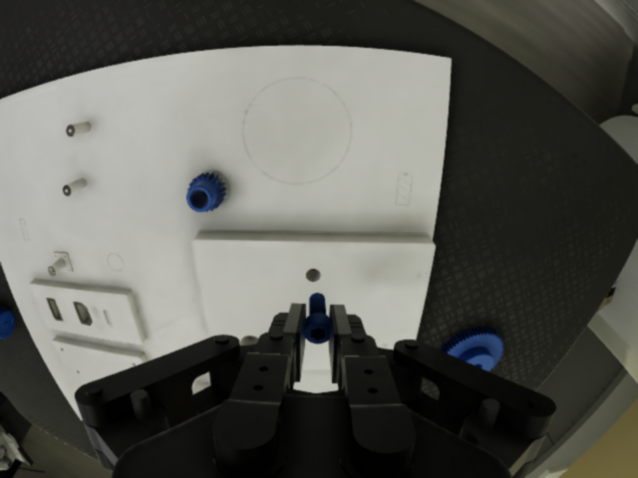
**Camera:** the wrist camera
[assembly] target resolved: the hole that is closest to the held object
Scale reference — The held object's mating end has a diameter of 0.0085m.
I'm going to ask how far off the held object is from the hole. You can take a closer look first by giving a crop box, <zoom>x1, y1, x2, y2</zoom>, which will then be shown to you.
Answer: <zoom>250, 230, 380, 360</zoom>
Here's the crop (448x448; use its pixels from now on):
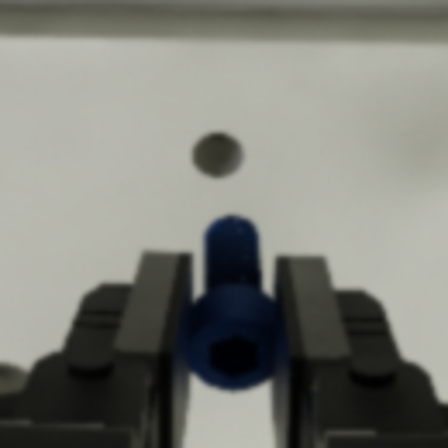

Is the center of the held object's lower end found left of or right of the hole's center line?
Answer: right

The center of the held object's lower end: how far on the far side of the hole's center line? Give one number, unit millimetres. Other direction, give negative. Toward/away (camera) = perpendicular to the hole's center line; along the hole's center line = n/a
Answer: -4.4

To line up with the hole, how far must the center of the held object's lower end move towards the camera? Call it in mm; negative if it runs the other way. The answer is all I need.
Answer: -4.4

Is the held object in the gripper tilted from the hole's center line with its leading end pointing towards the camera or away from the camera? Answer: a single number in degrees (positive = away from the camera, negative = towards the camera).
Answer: 0

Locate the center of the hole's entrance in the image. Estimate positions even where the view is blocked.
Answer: (218, 155)

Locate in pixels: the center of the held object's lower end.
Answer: (231, 235)

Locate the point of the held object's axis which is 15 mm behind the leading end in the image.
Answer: (233, 295)

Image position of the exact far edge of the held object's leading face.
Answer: (231, 258)

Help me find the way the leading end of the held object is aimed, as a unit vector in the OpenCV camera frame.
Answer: [-0.02, -0.40, 0.91]

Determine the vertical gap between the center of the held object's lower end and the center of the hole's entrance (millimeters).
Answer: 32.0

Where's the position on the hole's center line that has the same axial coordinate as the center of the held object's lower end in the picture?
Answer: (216, 259)

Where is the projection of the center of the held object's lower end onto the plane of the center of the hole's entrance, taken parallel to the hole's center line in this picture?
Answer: (231, 134)

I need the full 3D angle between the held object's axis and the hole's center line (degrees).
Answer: 1
